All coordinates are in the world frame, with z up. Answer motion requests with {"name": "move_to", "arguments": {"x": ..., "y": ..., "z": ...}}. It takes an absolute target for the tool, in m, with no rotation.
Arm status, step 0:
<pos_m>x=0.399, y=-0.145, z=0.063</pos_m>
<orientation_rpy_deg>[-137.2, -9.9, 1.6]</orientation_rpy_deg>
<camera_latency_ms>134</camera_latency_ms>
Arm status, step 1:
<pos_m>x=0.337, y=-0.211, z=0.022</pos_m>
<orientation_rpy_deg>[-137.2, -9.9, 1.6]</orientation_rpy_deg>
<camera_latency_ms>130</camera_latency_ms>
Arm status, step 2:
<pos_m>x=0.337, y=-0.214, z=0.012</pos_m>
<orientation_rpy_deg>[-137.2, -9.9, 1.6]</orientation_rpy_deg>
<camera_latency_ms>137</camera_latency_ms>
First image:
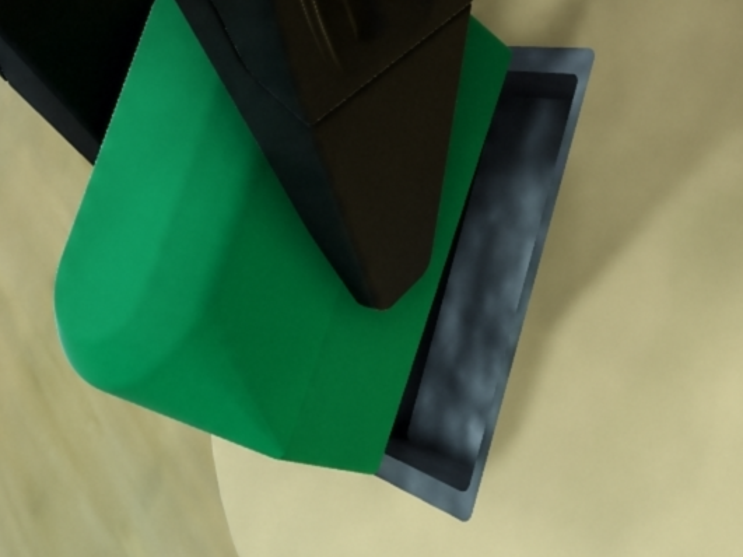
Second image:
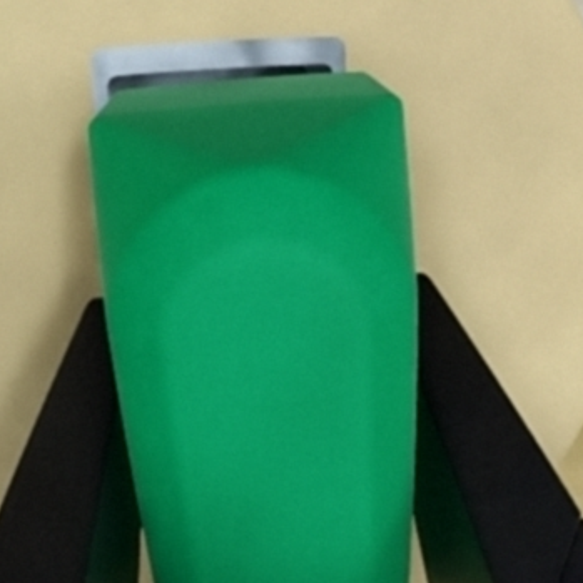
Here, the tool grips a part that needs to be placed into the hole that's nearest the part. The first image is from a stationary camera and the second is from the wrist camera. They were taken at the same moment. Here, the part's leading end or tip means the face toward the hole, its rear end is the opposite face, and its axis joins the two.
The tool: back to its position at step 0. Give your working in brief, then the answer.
Now at x=0.337, y=-0.214, z=0.012
Move by x=0.062, y=0.069, z=0.051
x: 0.337 + 0.062 = 0.399
y: -0.214 + 0.069 = -0.145
z: 0.012 + 0.051 = 0.063
So: {"name": "move_to", "arguments": {"x": 0.399, "y": -0.145, "z": 0.063}}
